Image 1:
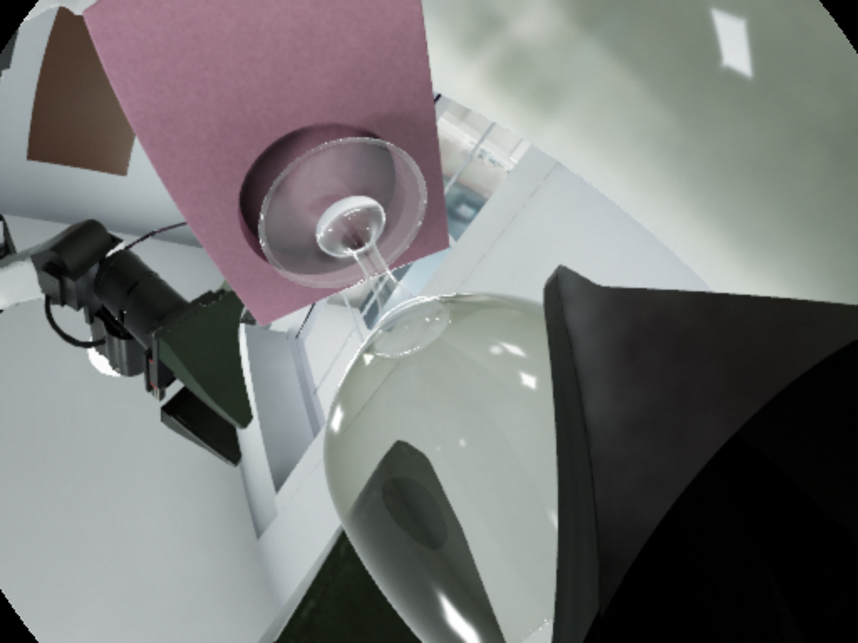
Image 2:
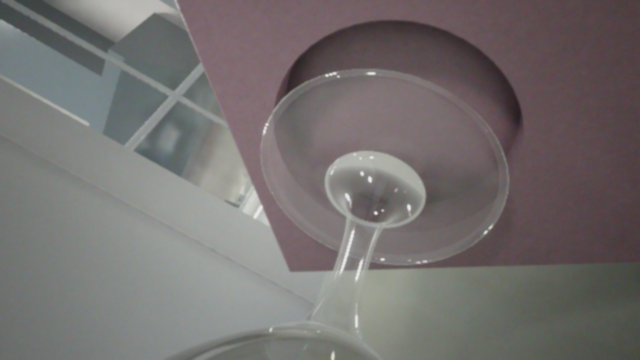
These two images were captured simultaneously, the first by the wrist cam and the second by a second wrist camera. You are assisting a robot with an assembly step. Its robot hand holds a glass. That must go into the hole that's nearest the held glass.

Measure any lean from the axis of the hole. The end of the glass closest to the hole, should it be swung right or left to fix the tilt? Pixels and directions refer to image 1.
It should be swung right.

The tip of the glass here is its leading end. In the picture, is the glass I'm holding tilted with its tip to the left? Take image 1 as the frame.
Yes

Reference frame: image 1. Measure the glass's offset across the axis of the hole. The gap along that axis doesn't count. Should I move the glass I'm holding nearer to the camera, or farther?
I should move it nearer.

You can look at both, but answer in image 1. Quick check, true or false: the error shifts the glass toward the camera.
False

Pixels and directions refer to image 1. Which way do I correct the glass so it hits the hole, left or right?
left

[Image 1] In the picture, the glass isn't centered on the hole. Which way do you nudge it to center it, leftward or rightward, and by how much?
Leftward, 4.6 mm

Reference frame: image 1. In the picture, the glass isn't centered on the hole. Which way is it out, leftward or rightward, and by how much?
Rightward, 4.6 mm

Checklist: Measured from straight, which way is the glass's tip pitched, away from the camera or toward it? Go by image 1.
The tip is pitched 3° toward the camera.

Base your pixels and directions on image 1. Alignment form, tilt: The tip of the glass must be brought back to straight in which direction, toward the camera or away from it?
The tip must be brought back 3° away from the camera.
